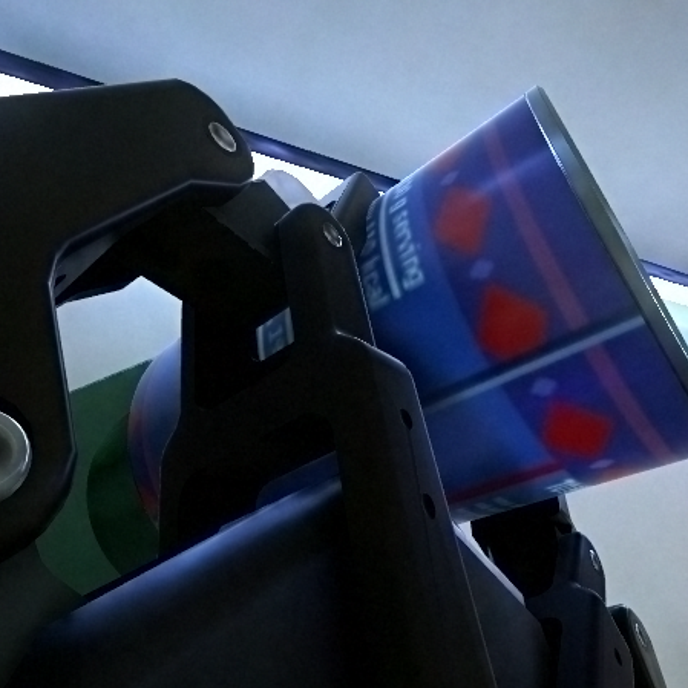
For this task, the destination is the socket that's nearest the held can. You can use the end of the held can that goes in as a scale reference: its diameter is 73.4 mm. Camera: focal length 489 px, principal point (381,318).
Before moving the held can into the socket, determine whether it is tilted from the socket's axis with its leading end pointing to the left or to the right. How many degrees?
18° left
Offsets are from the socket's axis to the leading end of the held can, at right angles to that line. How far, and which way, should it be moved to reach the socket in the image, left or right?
1.3 mm right
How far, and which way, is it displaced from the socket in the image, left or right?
1.3 mm left
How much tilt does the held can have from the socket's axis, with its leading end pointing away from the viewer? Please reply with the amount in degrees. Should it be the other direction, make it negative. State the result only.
3
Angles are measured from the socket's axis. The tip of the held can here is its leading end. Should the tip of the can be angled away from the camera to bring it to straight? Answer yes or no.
no
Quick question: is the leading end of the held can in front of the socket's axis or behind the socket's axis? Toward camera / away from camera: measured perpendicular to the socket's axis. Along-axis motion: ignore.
In front
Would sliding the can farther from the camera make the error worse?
No
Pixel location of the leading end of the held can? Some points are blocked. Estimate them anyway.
(247,444)
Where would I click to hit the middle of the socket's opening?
(217,487)
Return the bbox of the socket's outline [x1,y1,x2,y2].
[87, 393, 318, 615]
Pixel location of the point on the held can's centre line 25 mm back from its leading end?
(306,415)
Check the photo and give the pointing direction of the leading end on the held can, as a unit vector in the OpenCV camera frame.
[-0.78, 0.43, 0.45]
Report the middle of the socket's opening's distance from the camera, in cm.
17.9 cm
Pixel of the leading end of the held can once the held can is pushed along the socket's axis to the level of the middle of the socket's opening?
(208,492)
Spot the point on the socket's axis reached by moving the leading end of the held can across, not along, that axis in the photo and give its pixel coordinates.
(256,439)
